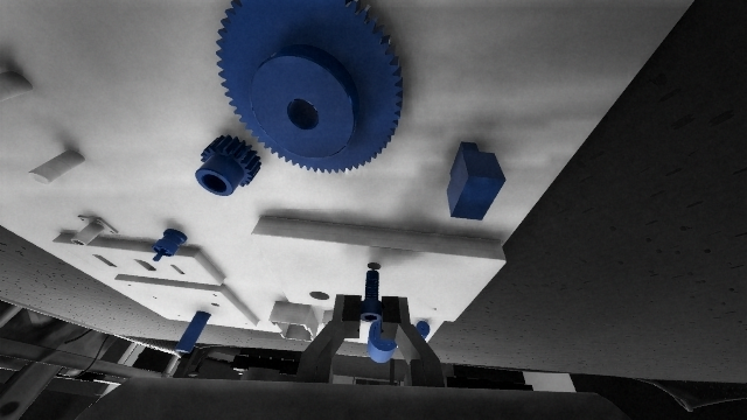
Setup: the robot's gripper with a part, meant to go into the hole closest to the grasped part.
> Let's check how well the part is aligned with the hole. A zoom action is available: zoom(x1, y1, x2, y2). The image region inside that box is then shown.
zoom(320, 230, 440, 350)
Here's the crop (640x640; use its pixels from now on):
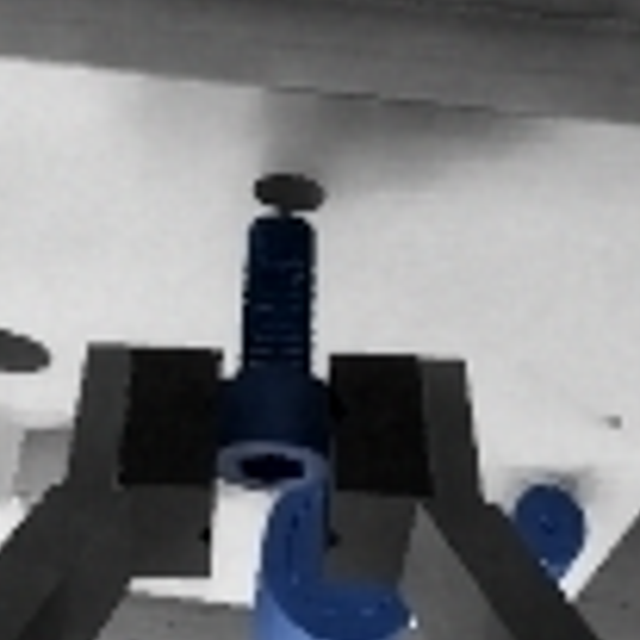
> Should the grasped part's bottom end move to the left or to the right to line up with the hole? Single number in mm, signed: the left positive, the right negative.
-1
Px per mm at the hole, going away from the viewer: 4.2
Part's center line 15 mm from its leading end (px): (276, 347)
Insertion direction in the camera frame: [0.10, -0.73, 0.68]
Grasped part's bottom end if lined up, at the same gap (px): (286, 223)
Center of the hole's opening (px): (289, 194)
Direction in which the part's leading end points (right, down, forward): [0.03, -0.68, 0.74]
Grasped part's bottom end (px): (281, 229)
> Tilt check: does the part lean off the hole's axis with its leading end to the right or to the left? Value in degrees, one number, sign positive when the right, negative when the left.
-4
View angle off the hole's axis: 61°
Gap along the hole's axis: 4 mm
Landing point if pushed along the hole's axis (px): (284, 200)
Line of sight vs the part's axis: 58°
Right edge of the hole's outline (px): (326, 198)
